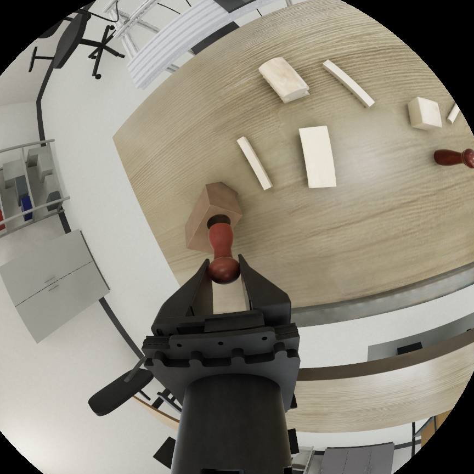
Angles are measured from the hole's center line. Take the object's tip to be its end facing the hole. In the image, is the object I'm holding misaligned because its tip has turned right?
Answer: Yes
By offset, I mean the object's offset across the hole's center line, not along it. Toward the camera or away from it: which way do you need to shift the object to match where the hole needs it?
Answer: Away
